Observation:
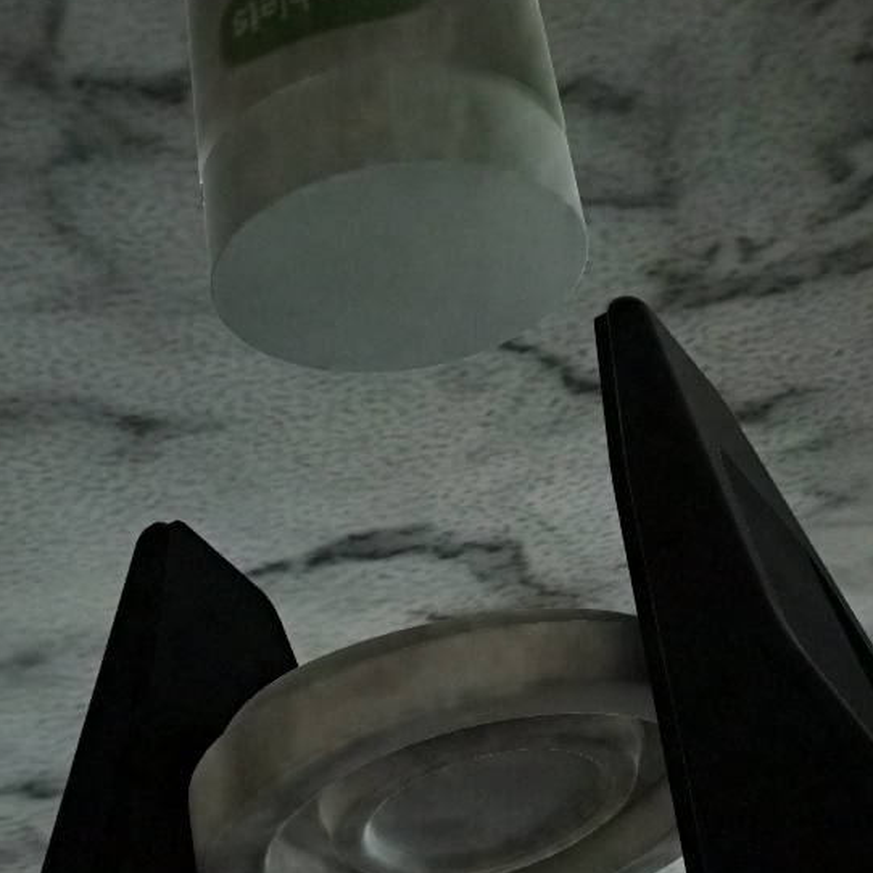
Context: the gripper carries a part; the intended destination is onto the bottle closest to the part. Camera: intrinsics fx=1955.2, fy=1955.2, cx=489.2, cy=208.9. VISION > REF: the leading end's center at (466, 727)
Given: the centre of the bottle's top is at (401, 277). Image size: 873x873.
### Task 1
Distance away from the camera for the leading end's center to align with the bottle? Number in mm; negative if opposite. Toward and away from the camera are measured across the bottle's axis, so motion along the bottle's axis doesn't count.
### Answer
6.0
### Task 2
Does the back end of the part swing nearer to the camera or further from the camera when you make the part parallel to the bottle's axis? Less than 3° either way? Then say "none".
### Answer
further
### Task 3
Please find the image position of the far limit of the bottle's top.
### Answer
(416, 374)
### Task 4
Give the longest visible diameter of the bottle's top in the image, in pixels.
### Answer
383 px
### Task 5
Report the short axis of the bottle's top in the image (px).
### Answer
209 px
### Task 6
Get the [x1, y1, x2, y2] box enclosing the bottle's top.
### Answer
[208, 161, 588, 377]
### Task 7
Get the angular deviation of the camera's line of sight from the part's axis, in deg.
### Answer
64°
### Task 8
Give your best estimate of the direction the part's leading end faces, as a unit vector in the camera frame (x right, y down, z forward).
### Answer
[-0.15, -0.75, 0.64]
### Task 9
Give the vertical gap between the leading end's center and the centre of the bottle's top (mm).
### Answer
36.8 mm
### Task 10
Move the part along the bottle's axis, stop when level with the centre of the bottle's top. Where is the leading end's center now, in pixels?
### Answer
(393, 231)
